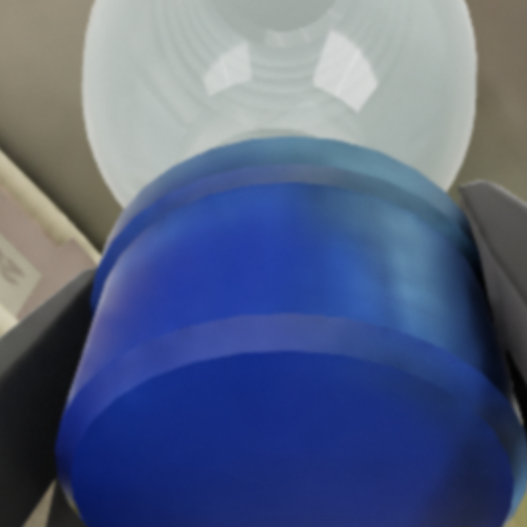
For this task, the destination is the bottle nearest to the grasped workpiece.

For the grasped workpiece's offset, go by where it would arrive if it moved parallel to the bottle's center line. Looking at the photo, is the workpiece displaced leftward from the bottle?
No
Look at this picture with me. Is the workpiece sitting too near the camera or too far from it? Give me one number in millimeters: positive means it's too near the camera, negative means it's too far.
+5.1 mm
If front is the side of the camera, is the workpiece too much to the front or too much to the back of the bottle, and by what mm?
Too much to the front, 5.1 mm.
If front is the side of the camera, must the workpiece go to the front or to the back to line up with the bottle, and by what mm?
To the back, 5.1 mm.
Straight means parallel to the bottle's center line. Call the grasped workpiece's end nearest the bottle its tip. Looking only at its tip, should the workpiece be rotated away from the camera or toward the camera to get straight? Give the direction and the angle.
Away from the camera, 12.3°
